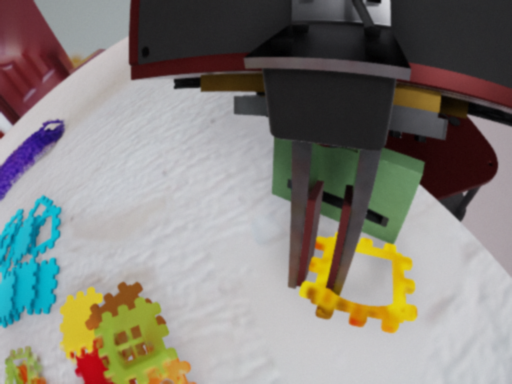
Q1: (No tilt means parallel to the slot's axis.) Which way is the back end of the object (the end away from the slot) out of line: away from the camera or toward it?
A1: Toward it

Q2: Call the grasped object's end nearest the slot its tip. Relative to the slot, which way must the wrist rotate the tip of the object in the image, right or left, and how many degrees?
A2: Right, 15 degrees

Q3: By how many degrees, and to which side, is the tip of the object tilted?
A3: 15° to the left

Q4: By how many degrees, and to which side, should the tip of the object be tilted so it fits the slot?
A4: 15° to the right

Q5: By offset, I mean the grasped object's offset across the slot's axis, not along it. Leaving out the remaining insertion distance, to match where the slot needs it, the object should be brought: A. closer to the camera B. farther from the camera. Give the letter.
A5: A

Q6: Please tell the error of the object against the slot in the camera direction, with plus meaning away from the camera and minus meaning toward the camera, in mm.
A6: +6.3 mm

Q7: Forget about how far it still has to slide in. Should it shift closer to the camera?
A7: Yes

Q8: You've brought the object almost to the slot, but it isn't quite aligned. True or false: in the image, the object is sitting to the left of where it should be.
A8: False

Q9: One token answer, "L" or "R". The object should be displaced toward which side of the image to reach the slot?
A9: L
